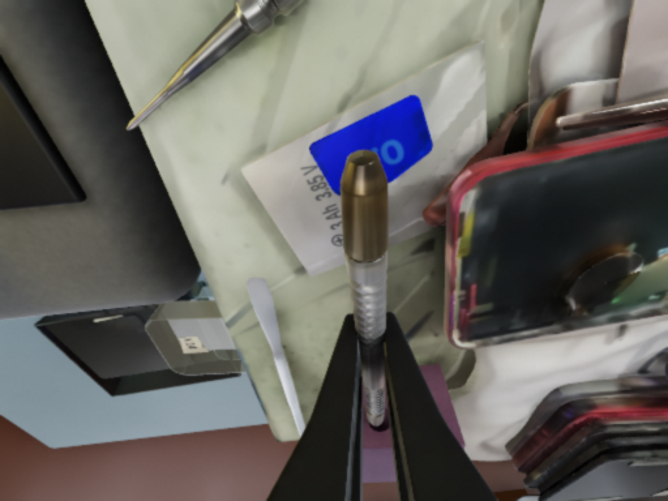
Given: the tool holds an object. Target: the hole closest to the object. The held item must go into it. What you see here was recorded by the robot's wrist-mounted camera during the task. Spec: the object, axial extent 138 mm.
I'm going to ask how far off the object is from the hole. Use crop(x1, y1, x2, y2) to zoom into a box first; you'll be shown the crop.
crop(330, 350, 470, 490)
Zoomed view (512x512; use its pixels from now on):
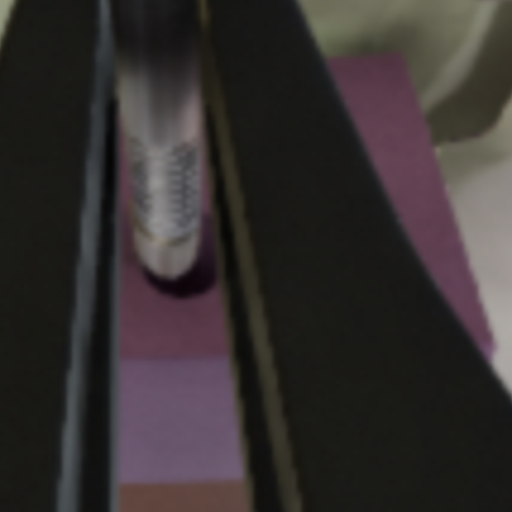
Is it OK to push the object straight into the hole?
No. Swing the object's rear end 11.5 degrees away from the viewer, pivoting on its leading end. Shift the object 1.8 mm to the right and 1.7 mm away from the viewer. Then guide it straight in.
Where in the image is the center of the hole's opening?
(181, 249)
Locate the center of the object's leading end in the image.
(167, 253)
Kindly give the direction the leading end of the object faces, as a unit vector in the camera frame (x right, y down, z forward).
[0.12, 0.67, 0.73]
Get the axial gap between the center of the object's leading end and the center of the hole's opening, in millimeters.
2.9 mm
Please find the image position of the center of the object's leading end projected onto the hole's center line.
(180, 239)
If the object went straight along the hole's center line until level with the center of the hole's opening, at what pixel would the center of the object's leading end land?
(168, 263)
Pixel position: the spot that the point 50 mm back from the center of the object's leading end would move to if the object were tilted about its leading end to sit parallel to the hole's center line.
(143, 24)
